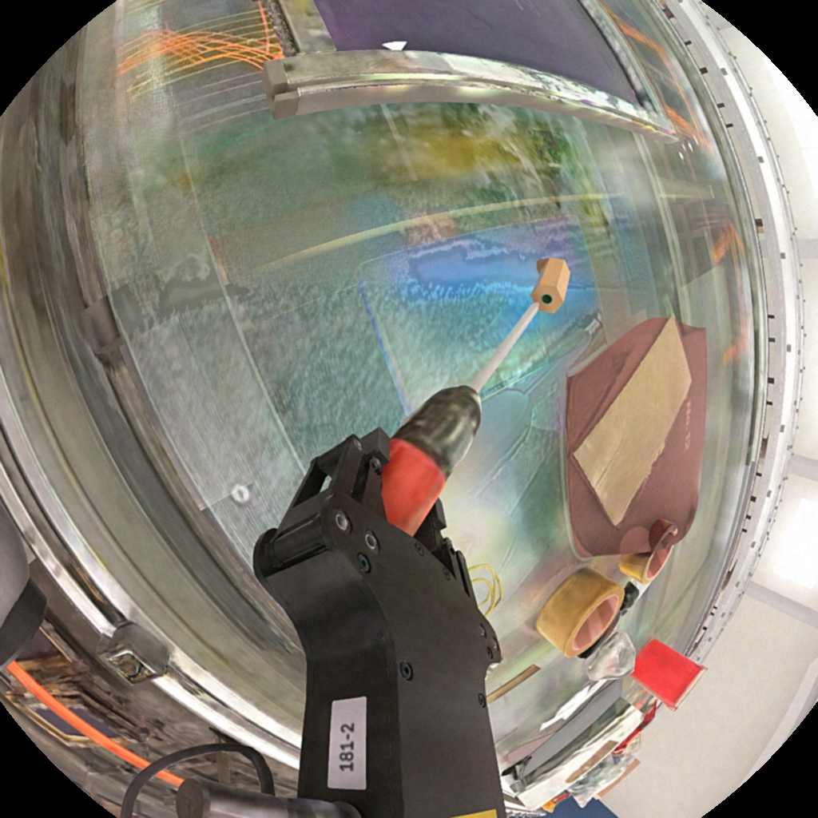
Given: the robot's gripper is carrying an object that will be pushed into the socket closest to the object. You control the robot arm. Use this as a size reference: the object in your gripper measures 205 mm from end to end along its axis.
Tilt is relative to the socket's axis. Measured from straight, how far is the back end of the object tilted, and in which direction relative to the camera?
7°, away from the camera
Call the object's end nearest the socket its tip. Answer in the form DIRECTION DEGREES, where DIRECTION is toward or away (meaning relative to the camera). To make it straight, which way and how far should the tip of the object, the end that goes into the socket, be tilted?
away 7
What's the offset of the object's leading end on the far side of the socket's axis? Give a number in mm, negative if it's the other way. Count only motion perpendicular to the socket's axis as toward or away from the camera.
4
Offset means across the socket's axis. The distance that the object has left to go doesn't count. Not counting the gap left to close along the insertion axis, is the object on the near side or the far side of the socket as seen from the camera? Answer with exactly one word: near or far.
far
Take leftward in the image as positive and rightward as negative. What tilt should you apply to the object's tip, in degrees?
9°
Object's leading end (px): x=537, y=303
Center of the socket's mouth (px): x=546, y=299
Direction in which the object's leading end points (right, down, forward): [0.59, -0.68, 0.45]
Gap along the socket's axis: 2 mm
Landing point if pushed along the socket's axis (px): x=538, y=301
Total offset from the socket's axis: 6 mm
